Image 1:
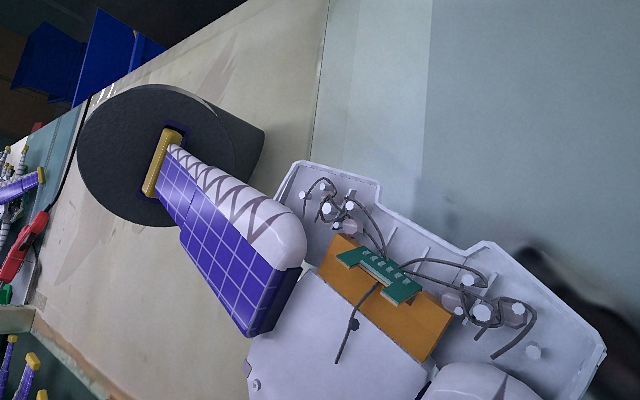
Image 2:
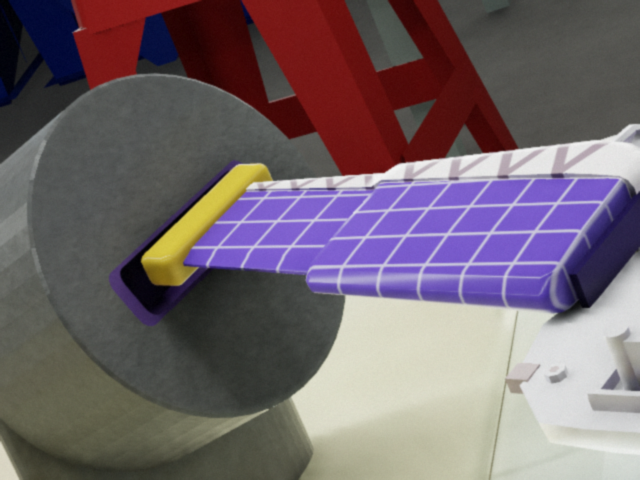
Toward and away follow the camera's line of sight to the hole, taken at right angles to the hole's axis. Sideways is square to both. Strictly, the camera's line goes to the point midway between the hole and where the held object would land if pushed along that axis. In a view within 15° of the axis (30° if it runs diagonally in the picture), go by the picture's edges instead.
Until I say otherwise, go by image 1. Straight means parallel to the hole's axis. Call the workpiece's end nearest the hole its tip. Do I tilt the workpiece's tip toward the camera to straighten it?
No.

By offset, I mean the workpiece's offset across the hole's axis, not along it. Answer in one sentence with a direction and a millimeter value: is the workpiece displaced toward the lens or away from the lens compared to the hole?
It is displaced 2 mm toward the lens.

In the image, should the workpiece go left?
No

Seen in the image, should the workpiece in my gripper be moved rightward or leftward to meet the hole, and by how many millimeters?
Rightward, 3 mm

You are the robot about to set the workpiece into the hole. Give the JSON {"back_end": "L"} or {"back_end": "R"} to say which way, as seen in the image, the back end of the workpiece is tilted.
{"back_end": "R"}

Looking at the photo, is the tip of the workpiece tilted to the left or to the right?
To the left.

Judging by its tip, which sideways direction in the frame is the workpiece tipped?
Left
